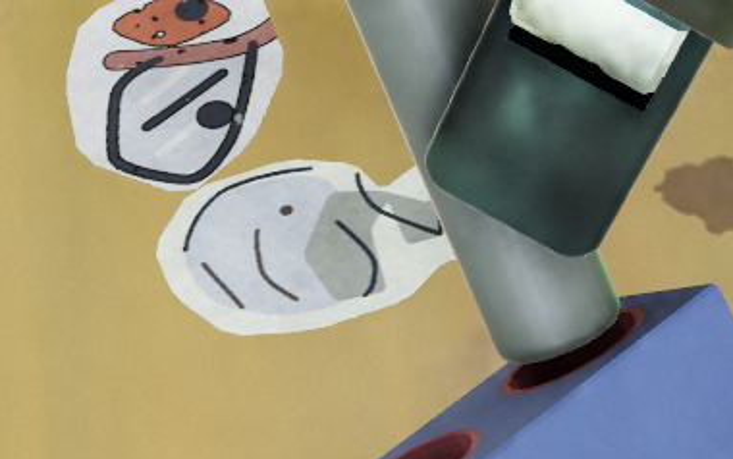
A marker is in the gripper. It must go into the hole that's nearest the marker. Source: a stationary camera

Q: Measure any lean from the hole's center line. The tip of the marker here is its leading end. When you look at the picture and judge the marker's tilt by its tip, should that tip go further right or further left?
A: The tip should go further right.
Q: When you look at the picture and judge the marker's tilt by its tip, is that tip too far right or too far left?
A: The tip is too far left.
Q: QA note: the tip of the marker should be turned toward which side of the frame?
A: Right
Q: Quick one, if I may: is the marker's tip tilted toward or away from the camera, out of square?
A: Away
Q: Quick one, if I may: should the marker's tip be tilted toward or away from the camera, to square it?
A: Toward
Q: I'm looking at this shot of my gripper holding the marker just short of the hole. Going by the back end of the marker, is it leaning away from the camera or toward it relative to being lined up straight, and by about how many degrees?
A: Toward the camera, 2°
